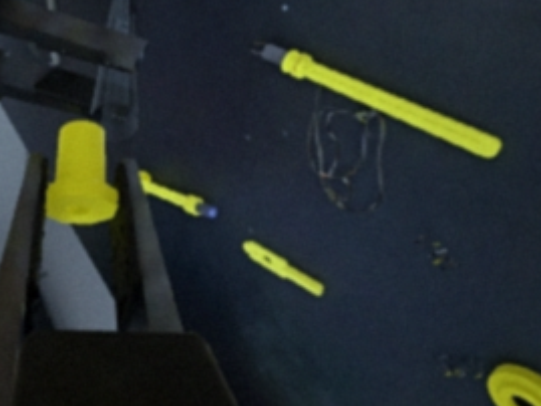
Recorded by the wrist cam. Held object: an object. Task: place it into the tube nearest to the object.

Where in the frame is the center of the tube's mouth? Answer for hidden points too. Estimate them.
(114, 124)
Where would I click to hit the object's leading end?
(82, 132)
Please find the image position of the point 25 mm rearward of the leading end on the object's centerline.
(79, 200)
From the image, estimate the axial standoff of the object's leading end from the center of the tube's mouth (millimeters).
6 mm
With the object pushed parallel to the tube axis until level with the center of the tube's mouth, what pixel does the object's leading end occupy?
(84, 122)
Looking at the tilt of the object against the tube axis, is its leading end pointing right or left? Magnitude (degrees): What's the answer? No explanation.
left, 6 deg
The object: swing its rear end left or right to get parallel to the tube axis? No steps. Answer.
left
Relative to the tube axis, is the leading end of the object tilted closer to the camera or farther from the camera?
closer
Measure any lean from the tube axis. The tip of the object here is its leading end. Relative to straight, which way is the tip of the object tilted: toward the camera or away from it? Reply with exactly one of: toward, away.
toward
